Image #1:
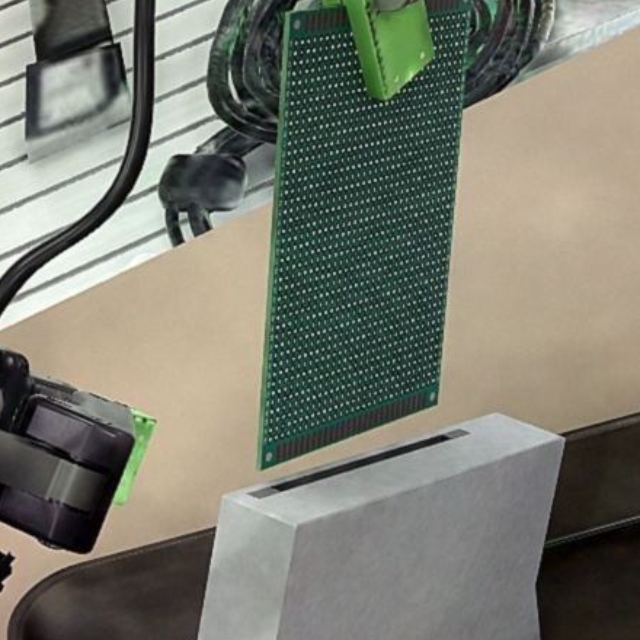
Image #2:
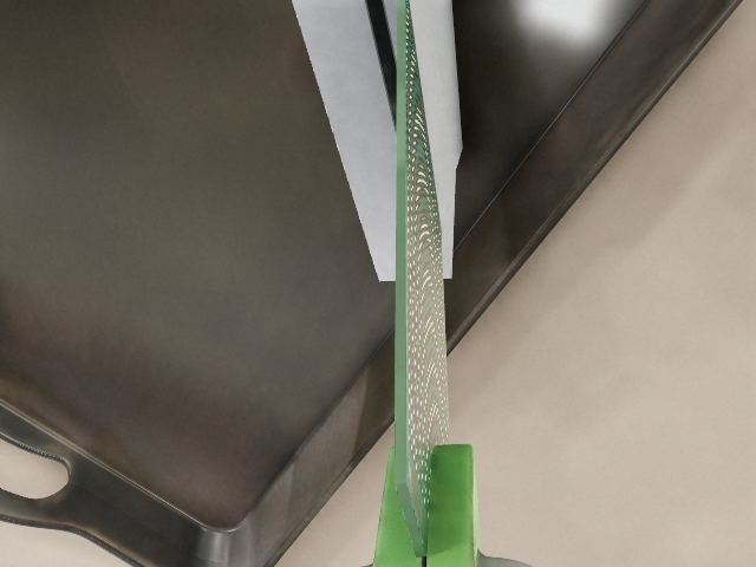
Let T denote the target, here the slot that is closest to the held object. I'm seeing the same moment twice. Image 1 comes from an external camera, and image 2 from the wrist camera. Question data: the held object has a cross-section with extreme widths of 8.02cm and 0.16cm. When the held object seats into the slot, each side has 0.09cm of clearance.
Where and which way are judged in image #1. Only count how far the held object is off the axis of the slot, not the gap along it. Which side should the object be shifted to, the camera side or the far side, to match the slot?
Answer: The camera side, 4 mm.
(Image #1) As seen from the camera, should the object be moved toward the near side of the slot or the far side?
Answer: near
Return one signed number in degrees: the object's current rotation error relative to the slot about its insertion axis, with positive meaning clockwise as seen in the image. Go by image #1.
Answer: 1.6
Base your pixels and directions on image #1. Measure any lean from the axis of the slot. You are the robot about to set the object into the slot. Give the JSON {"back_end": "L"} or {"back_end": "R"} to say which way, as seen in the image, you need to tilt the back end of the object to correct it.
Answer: {"back_end": "R"}
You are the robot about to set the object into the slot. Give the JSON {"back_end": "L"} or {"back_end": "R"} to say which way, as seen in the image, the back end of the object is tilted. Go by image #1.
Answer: {"back_end": "L"}
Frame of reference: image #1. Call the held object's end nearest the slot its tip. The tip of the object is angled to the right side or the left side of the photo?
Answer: It is angled to the right side.
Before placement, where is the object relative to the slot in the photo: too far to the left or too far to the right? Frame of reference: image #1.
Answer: It's too far to the left.
